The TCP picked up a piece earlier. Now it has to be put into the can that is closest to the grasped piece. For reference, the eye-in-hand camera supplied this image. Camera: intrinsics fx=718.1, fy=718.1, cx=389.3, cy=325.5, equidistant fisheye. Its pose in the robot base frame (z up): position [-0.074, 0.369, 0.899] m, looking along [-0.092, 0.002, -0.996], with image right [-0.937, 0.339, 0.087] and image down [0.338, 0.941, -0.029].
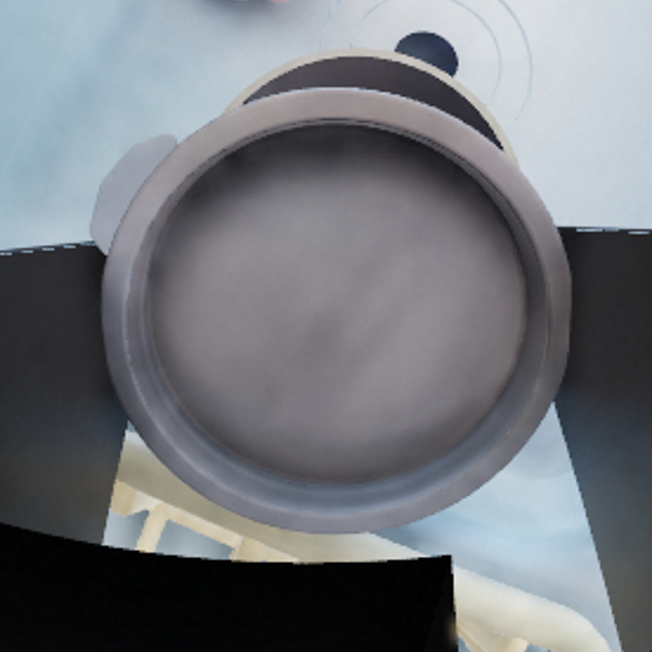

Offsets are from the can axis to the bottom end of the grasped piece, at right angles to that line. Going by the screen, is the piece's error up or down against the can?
The error is down on the screen.
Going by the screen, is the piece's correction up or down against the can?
The correction is up on the screen.
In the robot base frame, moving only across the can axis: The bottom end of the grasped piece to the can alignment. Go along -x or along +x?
-x
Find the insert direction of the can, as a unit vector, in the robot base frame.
[0.00, 0.00, -1.00]
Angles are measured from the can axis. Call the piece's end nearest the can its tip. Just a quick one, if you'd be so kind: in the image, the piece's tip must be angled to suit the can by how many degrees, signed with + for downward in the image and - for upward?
+21.8°
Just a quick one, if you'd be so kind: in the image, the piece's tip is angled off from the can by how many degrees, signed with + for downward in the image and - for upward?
-21.8°
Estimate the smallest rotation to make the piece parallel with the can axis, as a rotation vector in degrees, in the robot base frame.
[21, -7, 0]
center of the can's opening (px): [358, 207]
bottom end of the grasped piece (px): [336, 317]
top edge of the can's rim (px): [359, 55]
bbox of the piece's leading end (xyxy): [142, 118, 529, 484]
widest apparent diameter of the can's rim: 321 px
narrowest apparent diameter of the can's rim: 312 px
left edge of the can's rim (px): [195, 207]
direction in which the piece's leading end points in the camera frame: [-0.08, -0.34, 0.94]
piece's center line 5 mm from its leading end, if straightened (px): [337, 316]
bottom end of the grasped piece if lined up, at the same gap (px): [365, 178]
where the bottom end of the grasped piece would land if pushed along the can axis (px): [334, 322]
